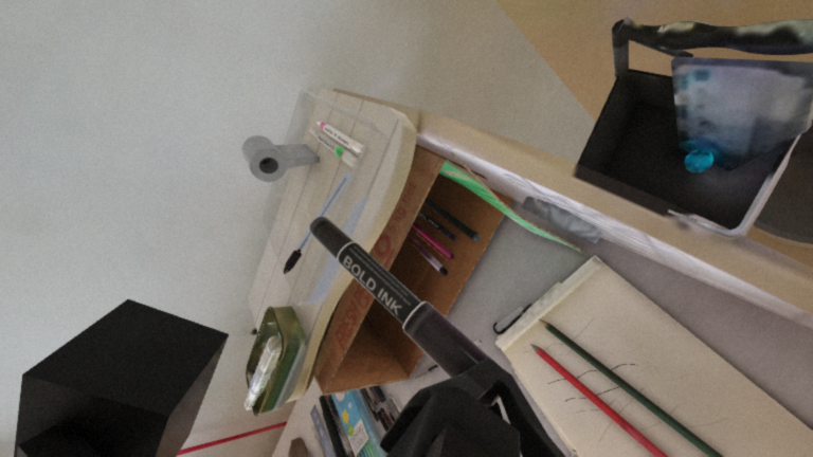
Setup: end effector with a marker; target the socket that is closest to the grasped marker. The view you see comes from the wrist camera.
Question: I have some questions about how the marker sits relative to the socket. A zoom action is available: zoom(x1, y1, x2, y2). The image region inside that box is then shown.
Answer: zoom(160, 100, 350, 290)
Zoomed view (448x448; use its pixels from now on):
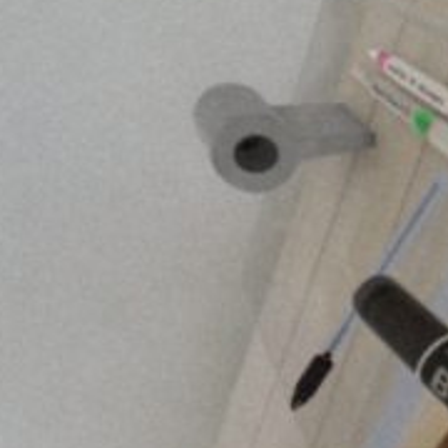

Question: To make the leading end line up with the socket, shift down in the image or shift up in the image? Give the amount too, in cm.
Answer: 0.81 cm down

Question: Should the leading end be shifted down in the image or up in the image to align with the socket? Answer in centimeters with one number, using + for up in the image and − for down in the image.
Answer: -0.81

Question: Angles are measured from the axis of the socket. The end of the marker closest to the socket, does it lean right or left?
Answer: It leans left.

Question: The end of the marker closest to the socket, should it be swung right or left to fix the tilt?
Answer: It should be swung right.

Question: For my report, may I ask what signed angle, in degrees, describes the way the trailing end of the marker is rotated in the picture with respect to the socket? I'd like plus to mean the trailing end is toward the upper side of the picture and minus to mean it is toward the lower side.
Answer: -13.5°
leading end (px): [370, 290]
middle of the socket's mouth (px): [256, 154]
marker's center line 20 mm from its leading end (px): [412, 330]
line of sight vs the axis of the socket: 20.5°
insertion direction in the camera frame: [-0.53, -0.46, 0.71]
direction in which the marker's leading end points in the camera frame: [-0.72, -0.56, 0.42]

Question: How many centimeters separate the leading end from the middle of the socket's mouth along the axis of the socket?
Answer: Can't tell exactly from this far: about 13.80 to 17.40 cm. A closer look would help.
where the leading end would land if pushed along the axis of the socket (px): [259, 135]
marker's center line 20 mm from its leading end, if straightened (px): [394, 324]
